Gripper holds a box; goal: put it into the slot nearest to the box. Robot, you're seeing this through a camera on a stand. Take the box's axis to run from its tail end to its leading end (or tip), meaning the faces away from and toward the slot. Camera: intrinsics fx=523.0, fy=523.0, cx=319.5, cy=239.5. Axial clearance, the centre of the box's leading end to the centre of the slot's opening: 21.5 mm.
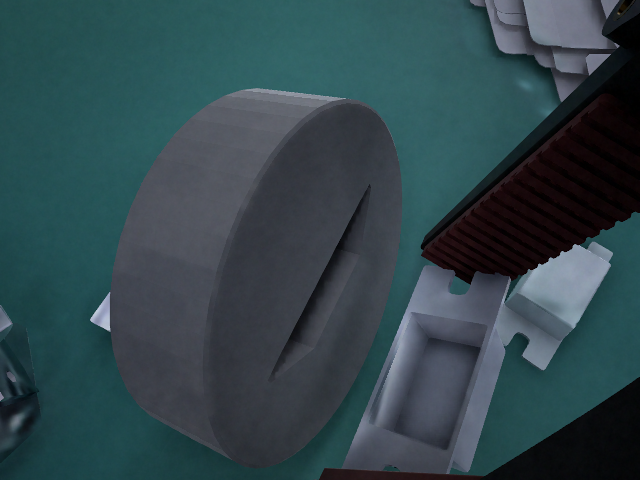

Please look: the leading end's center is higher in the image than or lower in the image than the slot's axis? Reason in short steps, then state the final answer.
Leading end at (393, 373), slot at (330, 286)
Gap along the axis ≈ 21.5 mm
Pushed straight in, it lands at (324, 347)
Its miss has a component of 59.7 px down in the image
Scale that way ≈ 3.59 px/mm
Offset = 59.7 / 3.59 = 16.6 mm
Answer: Lower
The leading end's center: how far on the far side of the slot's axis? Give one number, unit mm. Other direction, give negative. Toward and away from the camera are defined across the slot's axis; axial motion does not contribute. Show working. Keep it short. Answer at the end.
Leading end at (393, 373), slot at (330, 286)
Gap along the axis ≈ 21.5 mm
Pushed straight in, it lands at (324, 347)
Its miss has a component of 13.4 px farther from the camera
Scale that way ≈ 1.47 px/mm
Offset = 13.4 / 1.47 = 9.1 mm
Answer: 9.1
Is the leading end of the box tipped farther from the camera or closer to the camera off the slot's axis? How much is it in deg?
11 degrees farther
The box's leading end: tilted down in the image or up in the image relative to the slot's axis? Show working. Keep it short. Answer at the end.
Leading end at (393, 373)
20 mm back along its center line: (465, 394)
If it were straight, that would be at (467, 401)
The difference has a component of 6.8 px up in the image
At about 4.12 px/mm, that's 6.8 / 4.12 = 1.7 mm
Its tail end leans asin(1.7 / 20) = 5° that way, so its leading end points down in the image
Answer: Down
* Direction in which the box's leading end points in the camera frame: [-0.79, -0.09, 0.61]
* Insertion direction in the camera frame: [-0.86, -0.23, 0.46]
